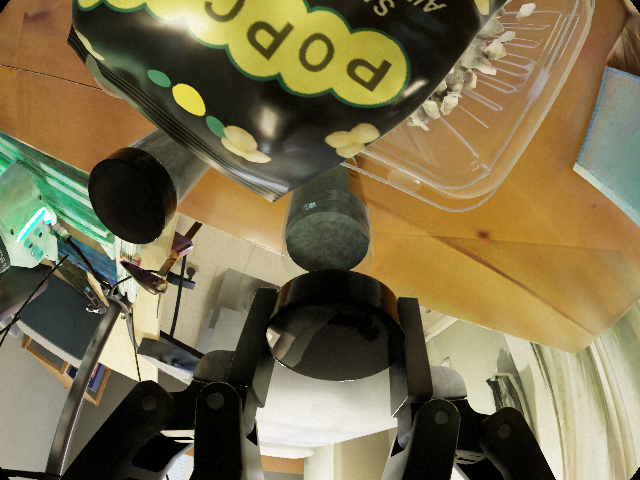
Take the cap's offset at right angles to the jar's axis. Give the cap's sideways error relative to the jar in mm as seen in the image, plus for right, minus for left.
+2.9 mm
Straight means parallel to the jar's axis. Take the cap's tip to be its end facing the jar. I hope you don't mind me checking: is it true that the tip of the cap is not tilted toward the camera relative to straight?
Yes
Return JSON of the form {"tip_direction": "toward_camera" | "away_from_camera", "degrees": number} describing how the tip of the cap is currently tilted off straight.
{"tip_direction": "away_from_camera", "degrees": 6.3}
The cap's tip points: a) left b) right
b
